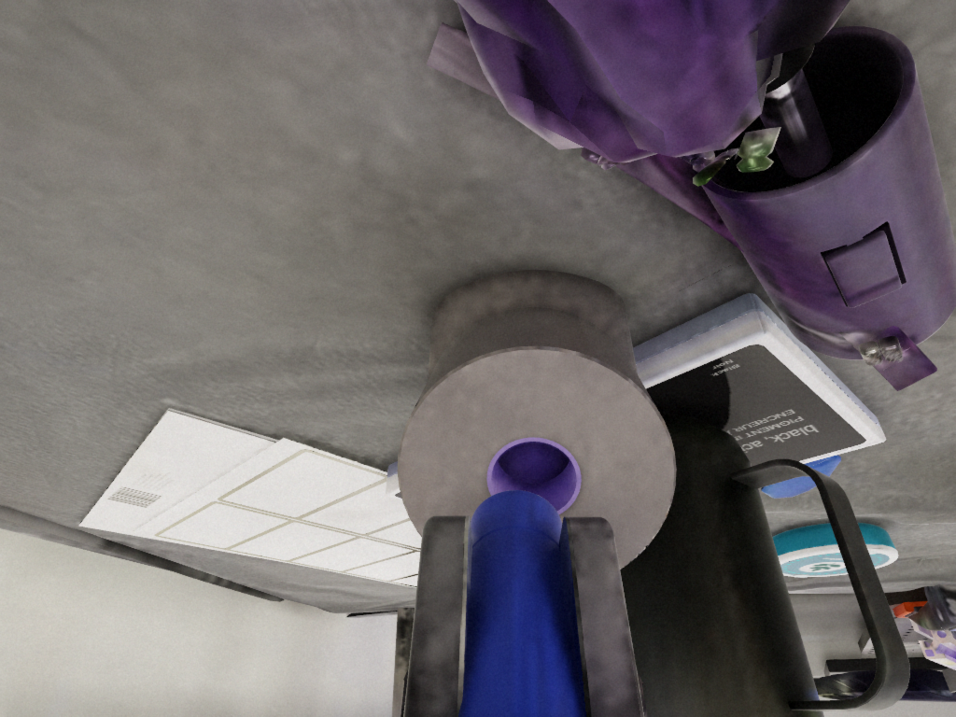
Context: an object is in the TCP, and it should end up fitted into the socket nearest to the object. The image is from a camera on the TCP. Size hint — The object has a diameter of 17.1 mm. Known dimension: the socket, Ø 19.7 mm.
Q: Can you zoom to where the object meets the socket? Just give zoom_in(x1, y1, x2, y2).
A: zoom_in(360, 227, 850, 717)
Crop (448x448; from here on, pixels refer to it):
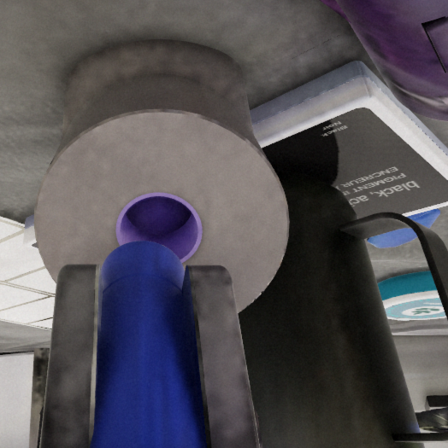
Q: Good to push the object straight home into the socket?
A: Not yet. Move the object 3.6 mm to the right and 4.7 mm away from the viewer. Then slide it straight in.
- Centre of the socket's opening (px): (158, 231)
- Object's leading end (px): (142, 277)
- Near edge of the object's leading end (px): (142, 239)
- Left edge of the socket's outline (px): (119, 230)
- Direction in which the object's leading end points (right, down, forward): [0.06, -0.30, 0.95]
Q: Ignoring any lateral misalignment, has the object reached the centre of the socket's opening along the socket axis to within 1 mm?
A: No
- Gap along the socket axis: 26.3 mm
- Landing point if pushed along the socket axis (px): (144, 214)
